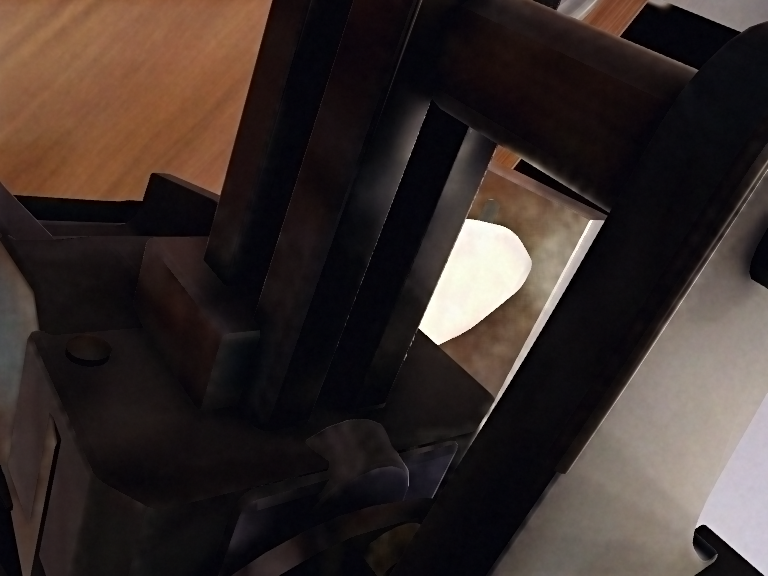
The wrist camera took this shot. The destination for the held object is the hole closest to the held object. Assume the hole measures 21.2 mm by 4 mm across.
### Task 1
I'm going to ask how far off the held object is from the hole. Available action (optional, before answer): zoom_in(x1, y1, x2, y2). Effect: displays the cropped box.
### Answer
zoom_in(430, 160, 680, 410)
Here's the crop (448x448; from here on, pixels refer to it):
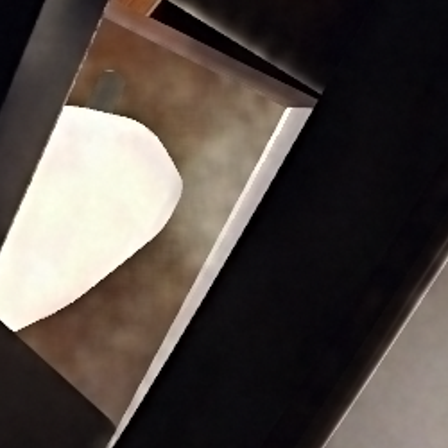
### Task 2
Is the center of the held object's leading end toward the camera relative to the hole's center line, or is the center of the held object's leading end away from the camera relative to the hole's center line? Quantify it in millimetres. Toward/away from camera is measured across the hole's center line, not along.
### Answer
12.7 mm toward
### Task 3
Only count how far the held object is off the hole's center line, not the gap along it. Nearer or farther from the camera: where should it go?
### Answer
farther
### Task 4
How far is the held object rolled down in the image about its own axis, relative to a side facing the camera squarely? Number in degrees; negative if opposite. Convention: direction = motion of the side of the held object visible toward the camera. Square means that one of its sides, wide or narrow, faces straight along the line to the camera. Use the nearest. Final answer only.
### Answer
+19
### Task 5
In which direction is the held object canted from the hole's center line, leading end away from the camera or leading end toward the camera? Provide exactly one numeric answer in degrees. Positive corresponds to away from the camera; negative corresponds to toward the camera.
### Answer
-12
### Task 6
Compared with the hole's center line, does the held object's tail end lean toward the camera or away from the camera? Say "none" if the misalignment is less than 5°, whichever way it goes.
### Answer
away
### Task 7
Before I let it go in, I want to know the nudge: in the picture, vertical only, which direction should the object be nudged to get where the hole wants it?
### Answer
Up
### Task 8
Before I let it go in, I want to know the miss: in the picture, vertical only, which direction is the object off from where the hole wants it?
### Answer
Down
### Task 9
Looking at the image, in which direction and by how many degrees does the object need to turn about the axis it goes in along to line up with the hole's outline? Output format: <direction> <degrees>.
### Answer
clockwise 18
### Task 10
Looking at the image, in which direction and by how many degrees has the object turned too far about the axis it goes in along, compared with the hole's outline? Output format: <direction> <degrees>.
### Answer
counterclockwise 18
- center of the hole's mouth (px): (81, 147)
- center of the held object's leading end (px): (177, 189)
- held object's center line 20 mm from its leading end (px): (86, 204)
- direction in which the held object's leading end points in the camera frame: [0.66, -0.11, 0.75]
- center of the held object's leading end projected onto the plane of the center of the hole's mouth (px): (180, 189)
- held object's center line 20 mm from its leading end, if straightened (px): (120, 197)
